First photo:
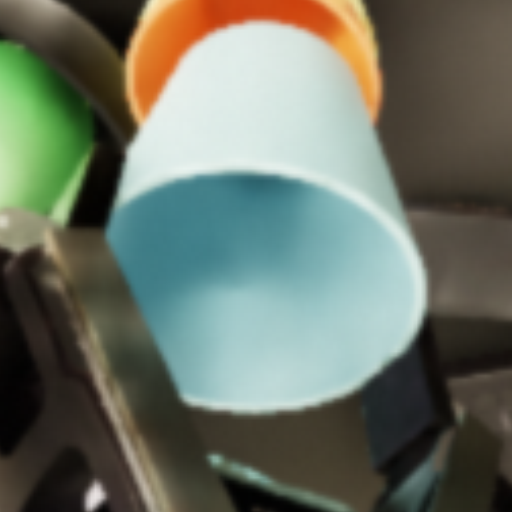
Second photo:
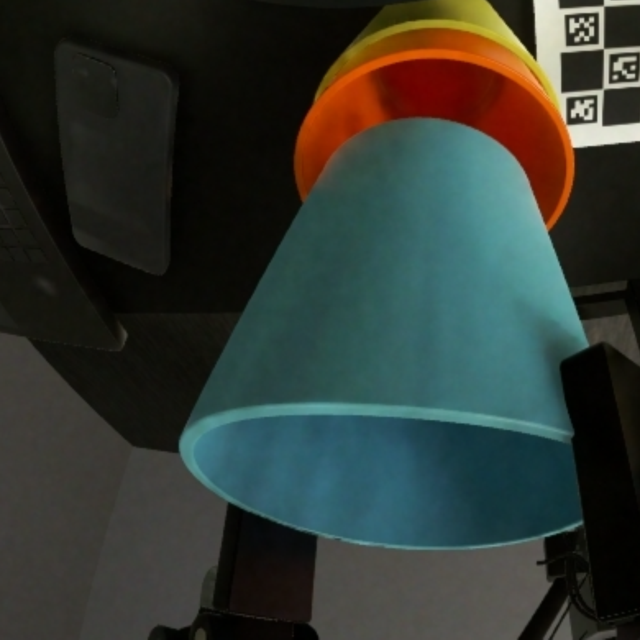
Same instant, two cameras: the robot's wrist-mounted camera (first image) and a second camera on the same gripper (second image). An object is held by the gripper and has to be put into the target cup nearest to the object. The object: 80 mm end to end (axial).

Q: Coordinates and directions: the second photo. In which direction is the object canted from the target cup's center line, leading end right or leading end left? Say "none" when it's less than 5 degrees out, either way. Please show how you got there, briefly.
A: Leading end at [424, 205]
50 mm back along its center line: [412, 364]
If it were straight, that would be at [418, 361]
The difference has a component of 6.1 px left
At about 4.94 px/mm, that's 6.1 / 4.94 = 1.2 mm
Its rear end leans asin(1.2 / 50) = 1° that way, so its leading end points right
Answer: none
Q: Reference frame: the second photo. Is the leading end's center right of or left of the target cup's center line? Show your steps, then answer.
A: Leading end at [424, 205], target cup at [433, 182]
Gap along the axis ≈ 5.5 mm
Pushed straight in, it lands at [424, 193]
Its miss has a component of 8.4 px left
Scale that way ≈ 3.62 px/mm
Offset = 8.4 / 3.62 = 2.3 mm
Answer: Left
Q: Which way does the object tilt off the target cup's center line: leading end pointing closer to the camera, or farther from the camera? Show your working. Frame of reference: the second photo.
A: If it were straight, the object would be seen about 39° from end-on
It's seen about 41° from end-on
Its rear end leans 41 - 39 = 2° farther from the camera, so its leading end points closer to the camera
Answer: Closer
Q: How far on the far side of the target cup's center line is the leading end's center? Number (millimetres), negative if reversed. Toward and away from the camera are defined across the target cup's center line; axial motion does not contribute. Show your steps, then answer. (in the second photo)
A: The second photo: leading end at [424, 205], target cup at [433, 182]
The first photo: leading end at [266, 107], target cup at [253, 93]
Let g be the gap along the axis, d the offset away from the second photo's camera, and s the offset to the right in the second photo
s ≈ -2.3 mm
In the second photo it looks 6.4 mm out along the axis: 0.6 g + 0.8 d + 0.01 s = 6.4
In the first photo it looks 3.2 mm out along the axis: 0.52 g - 0.37 d - 0.77 s = 3.2
Solving: g = 5.5 mm, d = 3.9 mm
Answer: 3.9
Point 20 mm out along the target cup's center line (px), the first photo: [246, 129]
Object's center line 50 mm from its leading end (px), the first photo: [256, 214]
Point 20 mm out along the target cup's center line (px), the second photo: [432, 230]
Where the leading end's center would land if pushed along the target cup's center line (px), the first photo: [267, 97]
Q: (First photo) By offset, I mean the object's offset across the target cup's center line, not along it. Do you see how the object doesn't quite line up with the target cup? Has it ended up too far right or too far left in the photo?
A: It's ended up too far right.
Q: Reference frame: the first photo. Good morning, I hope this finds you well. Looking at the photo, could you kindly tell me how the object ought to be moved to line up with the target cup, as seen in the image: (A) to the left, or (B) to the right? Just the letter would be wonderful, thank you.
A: A
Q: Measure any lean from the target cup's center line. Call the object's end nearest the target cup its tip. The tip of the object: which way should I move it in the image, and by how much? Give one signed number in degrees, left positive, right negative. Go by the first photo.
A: -2°
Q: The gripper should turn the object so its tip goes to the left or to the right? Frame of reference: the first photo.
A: So the tip goes to the right.
